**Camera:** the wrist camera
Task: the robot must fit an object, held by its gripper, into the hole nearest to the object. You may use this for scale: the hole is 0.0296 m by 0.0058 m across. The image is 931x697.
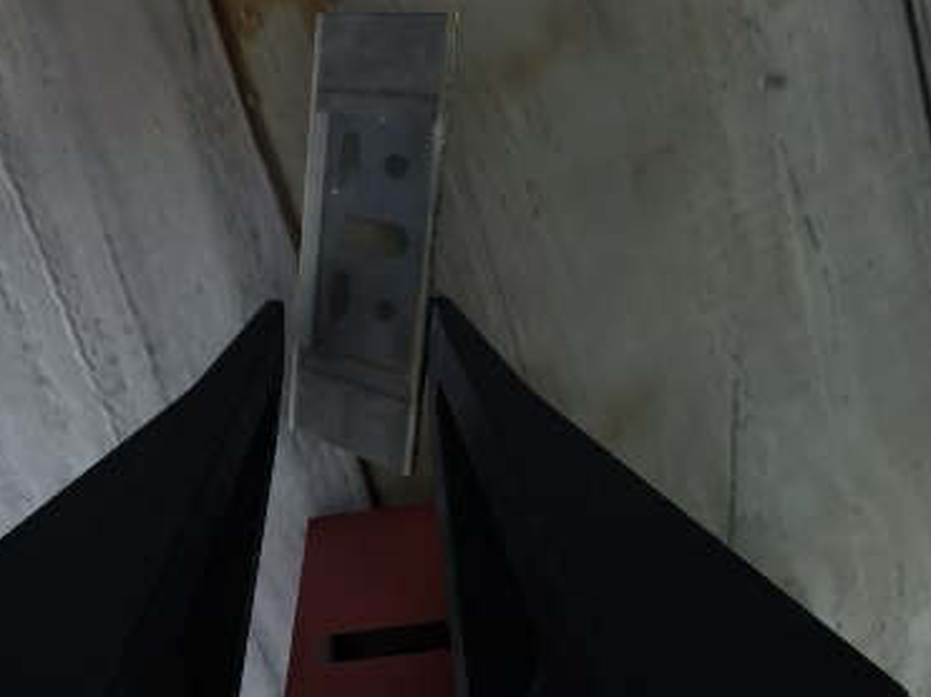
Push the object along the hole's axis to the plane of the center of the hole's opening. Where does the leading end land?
(376, 592)
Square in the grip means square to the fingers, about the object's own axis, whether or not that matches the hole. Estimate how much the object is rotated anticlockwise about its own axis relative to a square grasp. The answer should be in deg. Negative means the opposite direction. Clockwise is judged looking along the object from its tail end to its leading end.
-29
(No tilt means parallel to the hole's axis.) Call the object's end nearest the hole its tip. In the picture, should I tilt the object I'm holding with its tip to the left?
No
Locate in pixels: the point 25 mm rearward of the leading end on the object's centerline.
(359, 323)
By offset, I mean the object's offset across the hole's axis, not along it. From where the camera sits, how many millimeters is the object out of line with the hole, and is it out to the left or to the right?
5 mm, to the left
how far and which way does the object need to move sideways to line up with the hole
5 mm right
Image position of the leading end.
(349, 447)
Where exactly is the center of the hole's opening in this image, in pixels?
(410, 638)
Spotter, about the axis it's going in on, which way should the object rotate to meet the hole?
Counterclockwise
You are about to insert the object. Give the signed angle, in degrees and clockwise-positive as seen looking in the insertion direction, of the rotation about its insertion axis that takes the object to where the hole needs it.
-28°
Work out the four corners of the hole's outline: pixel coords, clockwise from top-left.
(330, 634), (488, 615), (495, 643), (328, 663)
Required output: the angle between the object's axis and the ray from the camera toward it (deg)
59
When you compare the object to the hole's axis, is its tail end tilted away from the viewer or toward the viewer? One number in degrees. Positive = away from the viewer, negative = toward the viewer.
-1
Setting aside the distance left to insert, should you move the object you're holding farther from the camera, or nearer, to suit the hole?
Nearer
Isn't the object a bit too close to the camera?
No
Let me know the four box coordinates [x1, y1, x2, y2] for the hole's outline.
[328, 615, 495, 663]
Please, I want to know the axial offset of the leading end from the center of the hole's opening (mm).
31
